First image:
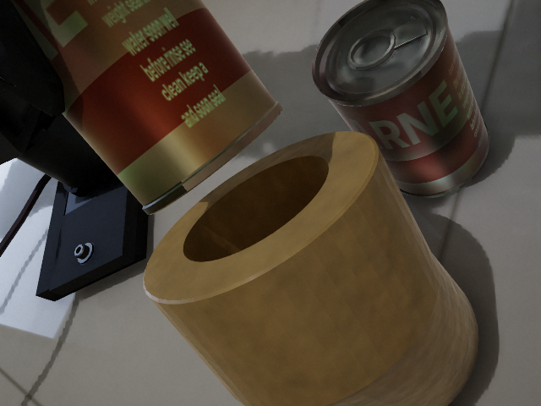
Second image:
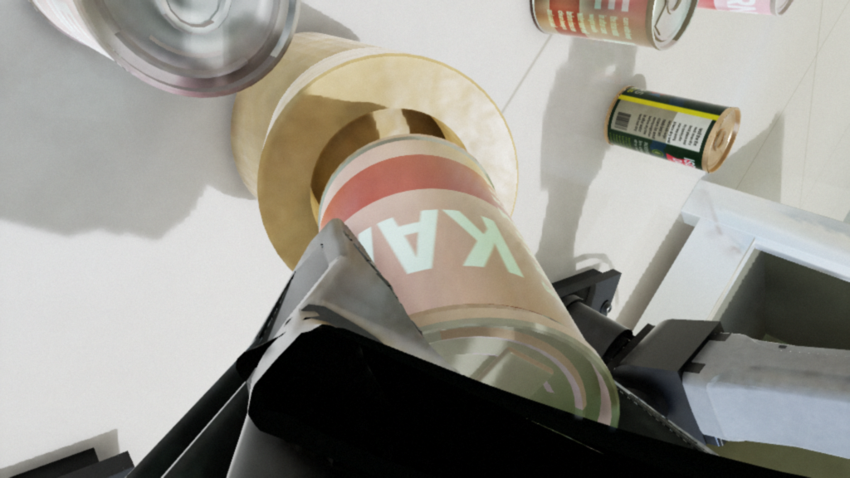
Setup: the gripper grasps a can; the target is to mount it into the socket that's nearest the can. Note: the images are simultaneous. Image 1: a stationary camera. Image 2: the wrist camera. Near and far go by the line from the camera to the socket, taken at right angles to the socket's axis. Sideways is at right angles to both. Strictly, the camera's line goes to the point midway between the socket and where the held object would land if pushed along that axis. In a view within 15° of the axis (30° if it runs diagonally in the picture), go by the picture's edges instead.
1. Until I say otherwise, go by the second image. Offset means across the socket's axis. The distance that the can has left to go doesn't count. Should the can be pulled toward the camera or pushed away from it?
pulled

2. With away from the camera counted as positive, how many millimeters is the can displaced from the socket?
2.4 mm

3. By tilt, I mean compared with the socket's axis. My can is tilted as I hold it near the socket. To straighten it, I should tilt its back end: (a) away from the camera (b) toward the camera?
b

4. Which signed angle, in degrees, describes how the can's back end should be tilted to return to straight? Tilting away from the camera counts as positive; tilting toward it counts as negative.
-3°

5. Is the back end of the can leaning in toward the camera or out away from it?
away

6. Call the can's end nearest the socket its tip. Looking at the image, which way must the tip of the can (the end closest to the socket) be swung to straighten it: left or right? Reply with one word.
left

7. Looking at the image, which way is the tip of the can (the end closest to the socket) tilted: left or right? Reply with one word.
right

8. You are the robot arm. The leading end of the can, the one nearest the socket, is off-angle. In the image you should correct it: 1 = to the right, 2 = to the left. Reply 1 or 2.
2
